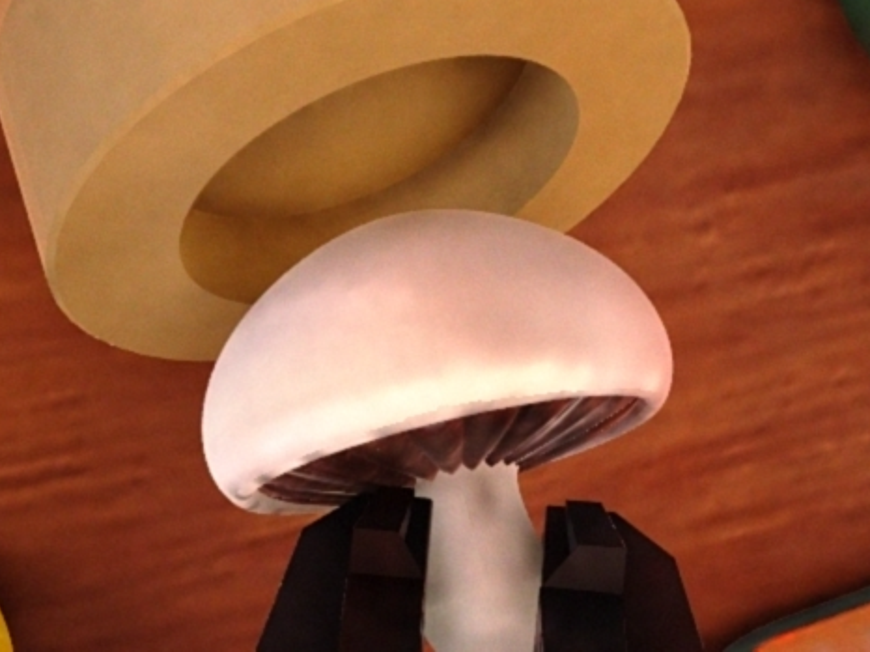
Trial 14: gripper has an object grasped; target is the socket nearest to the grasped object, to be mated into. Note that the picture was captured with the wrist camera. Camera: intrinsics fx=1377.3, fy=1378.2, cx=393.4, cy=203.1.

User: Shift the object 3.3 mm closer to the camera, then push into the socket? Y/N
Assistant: No. Swing the object's rear end 10° right and 7° closer to the camera, pivoting on its leading end. Then make that move, and slide it straight in.
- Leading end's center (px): [395, 223]
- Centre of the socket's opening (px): [384, 192]
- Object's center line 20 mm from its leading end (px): [441, 415]
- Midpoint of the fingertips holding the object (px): [480, 565]
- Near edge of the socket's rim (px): [339, 88]
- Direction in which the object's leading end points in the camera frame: [-0.22, -0.91, 0.34]
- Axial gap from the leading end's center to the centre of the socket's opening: 1.9 mm
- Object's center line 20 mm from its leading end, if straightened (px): [471, 398]
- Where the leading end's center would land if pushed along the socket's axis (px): [388, 207]
